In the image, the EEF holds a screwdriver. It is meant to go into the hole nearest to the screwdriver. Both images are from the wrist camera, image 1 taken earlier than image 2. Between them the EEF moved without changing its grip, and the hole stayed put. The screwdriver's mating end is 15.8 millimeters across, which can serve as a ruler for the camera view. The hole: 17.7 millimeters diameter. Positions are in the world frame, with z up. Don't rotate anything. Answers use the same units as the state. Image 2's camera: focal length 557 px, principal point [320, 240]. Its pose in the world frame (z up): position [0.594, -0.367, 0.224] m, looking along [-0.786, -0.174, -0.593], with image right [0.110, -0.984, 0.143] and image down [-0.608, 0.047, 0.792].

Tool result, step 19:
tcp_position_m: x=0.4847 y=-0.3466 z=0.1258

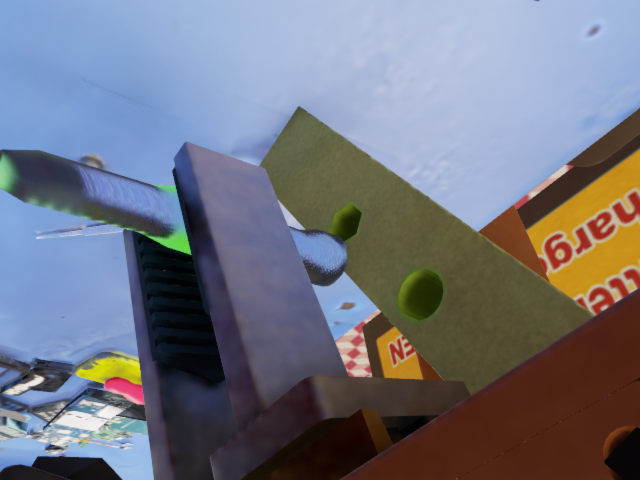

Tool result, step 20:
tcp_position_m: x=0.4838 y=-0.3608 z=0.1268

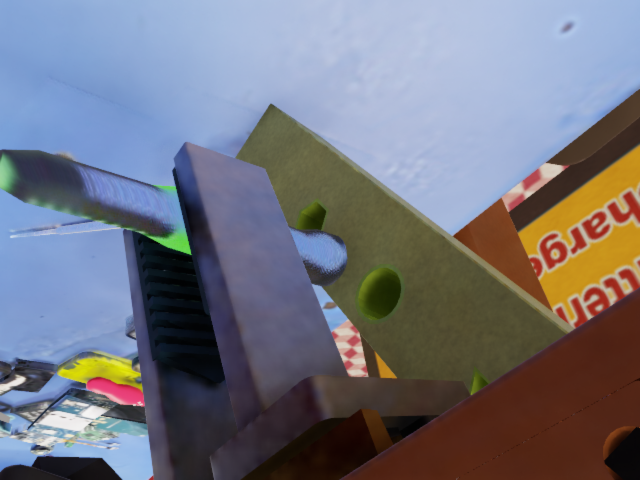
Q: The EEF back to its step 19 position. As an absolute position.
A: x=0.4847 y=-0.3466 z=0.1258

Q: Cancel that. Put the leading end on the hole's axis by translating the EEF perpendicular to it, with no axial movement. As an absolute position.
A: x=0.4821 y=-0.3594 z=0.1288

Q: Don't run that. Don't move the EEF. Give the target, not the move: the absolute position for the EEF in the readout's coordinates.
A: x=0.4838 y=-0.3608 z=0.1268
